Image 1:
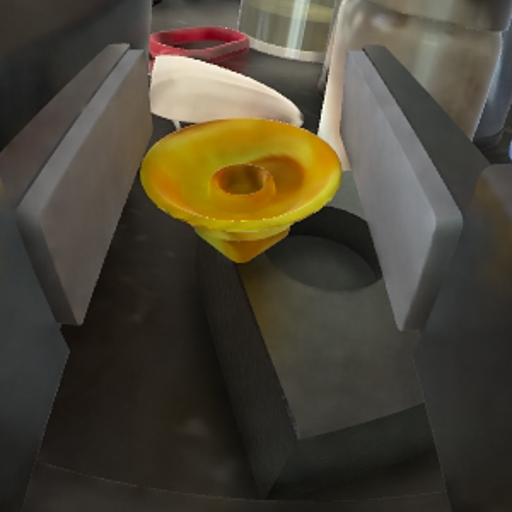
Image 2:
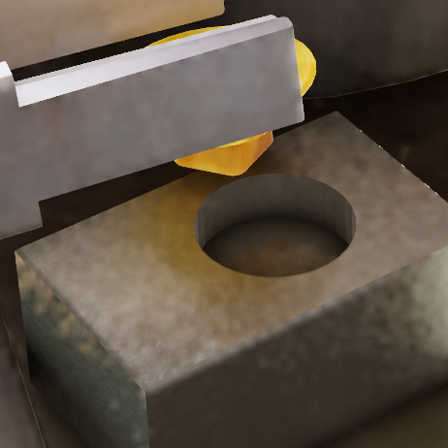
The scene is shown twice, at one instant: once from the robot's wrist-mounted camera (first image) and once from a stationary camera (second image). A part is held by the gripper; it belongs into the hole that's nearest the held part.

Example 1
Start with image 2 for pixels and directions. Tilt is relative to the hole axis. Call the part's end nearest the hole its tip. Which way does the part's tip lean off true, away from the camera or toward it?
Toward
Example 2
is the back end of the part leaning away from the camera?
yes
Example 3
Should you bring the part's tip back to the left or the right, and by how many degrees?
The left, 4°
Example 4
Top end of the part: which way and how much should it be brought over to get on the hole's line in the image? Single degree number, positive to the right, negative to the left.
4°
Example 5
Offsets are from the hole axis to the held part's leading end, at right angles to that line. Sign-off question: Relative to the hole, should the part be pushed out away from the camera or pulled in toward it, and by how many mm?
In toward the camera, 17 mm
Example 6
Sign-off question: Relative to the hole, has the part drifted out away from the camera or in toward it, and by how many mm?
Out away from the camera, 17 mm
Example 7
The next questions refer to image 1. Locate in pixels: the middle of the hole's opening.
(326, 243)
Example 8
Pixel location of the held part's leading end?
(242, 232)
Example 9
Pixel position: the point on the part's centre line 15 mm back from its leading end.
(241, 170)
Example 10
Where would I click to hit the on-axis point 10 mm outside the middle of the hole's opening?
(337, 206)
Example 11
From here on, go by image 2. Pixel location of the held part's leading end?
(224, 152)
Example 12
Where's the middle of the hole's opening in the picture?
(274, 223)
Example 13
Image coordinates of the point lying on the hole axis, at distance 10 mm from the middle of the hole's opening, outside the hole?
(273, 180)
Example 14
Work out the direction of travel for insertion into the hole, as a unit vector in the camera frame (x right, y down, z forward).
[0.08, 0.78, 0.62]
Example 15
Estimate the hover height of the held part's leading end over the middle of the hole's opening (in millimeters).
4 mm
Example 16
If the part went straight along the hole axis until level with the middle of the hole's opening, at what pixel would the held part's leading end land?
(224, 167)
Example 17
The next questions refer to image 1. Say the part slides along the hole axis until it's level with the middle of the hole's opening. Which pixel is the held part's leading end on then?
(239, 245)
